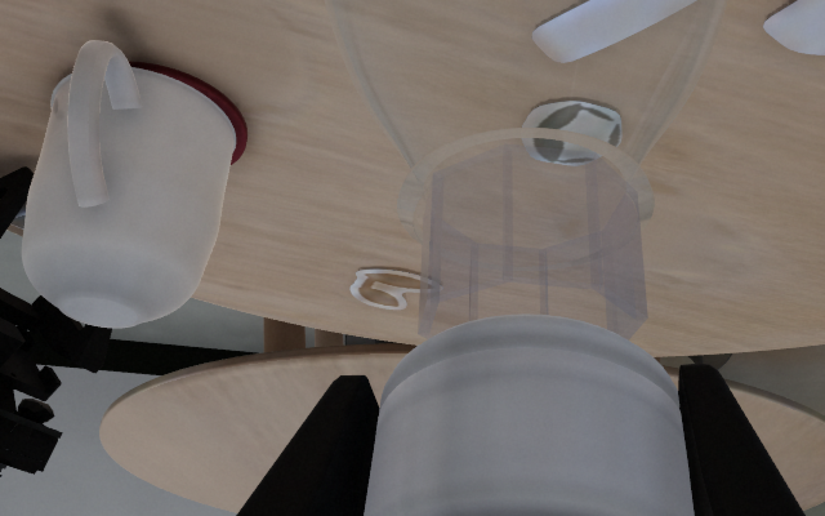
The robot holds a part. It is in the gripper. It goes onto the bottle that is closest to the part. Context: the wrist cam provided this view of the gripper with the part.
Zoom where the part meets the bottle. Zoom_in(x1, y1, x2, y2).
zoom_in(280, 66, 730, 516)
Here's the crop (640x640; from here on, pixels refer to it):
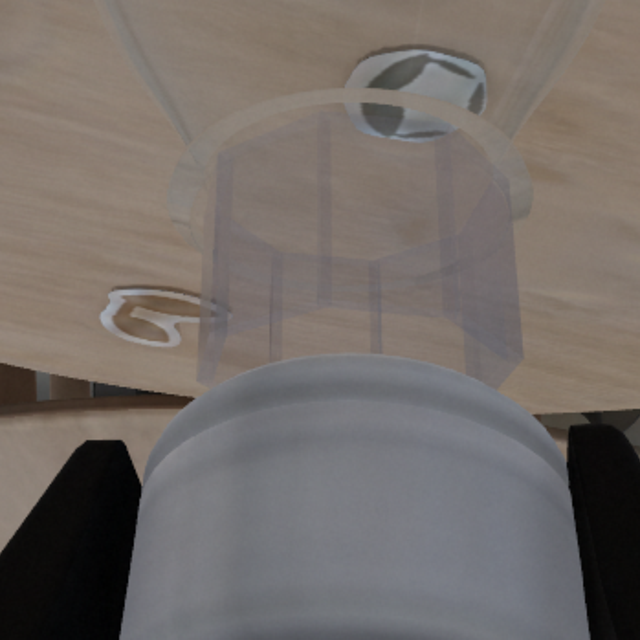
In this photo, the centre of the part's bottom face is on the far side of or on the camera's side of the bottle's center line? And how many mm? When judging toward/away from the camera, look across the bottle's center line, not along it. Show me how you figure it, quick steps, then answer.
Leading end at (353, 469), bottle at (353, 370)
Gap along the axis ≈ 9.1 mm
Pushed straight on, it lands at (352, 362)
Its miss has a component of 8.8 px towards the camera
Scale that way ≈ 4.8 px/mm
Offset = 8.8 / 4.8 = 1.8 mm
Final answer: camera's side, 1.8 mm
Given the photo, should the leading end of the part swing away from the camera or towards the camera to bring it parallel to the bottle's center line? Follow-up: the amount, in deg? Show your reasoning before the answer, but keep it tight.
If it were straight, the part would be seen about 71° from end-on
It's seen about 56° from end-on
Its back end leans 71 - 56 = 15° towards the camera, so its leading end points away from the camera
Final answer: towards, 15 degrees
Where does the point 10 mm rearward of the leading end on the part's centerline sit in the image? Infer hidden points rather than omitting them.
(353, 584)
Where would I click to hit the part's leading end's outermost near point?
(352, 340)
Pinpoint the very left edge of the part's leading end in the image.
(156, 465)
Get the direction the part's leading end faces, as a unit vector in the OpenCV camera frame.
[0.09, -0.73, 0.68]
